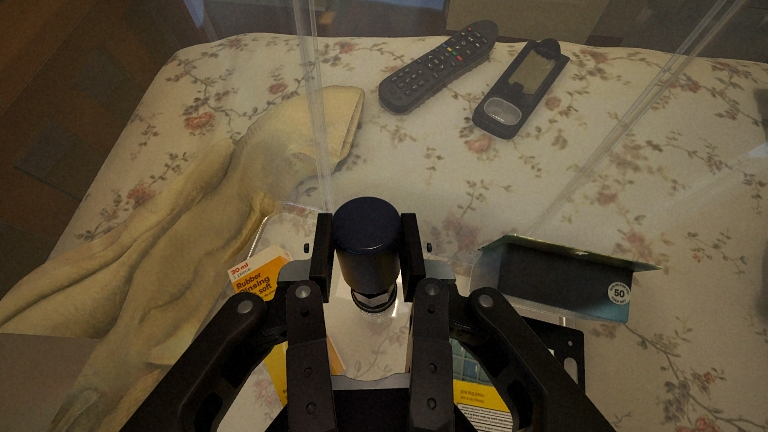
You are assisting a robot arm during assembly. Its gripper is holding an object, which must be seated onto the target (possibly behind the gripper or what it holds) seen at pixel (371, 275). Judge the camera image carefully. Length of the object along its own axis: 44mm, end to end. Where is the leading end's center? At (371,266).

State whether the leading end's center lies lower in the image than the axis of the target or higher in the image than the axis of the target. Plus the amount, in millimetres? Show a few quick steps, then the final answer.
Leading end at (371,266), target at (371,275)
Gap along the axis ≈ 9.6 mm
Pushed straight on, it lands at (371,270)
Its miss has a component of 4.8 px up in the image
Scale that way ≈ 1.62 px/mm
Offset = 4.8 / 1.62 = 3.0 mm
So: 3.0 mm higher
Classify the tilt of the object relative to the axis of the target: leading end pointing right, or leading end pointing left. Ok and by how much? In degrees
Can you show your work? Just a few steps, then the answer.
Leading end at (371,266)
30 mm back along its center line: (367,237)
If it were straight, that would be at (367,250)
The difference has a component of 0.8 px left
At about 1.99 px/mm, that's 0.8 / 1.99 = 0.4 mm
Its top leans asin(0.4 / 30) = 1° that way, so its leading end points right
So: 1° right
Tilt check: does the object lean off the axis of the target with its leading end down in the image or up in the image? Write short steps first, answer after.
Leading end at (371,266)
30 mm back along its center line: (367,237)
If it were straight, that would be at (367,250)
The difference has a component of 13.0 px up in the image
At about 1.89 px/mm, that's 13.0 / 1.89 = 6.9 mm
Its top leans asin(6.9 / 30) = 13° that way, so its leading end points down in the image
So: down
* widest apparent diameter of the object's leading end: 59 px
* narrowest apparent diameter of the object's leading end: 52 px
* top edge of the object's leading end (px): (371,241)
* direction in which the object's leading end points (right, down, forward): [0.03, 0.61, 0.79]
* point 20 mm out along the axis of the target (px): (369,266)
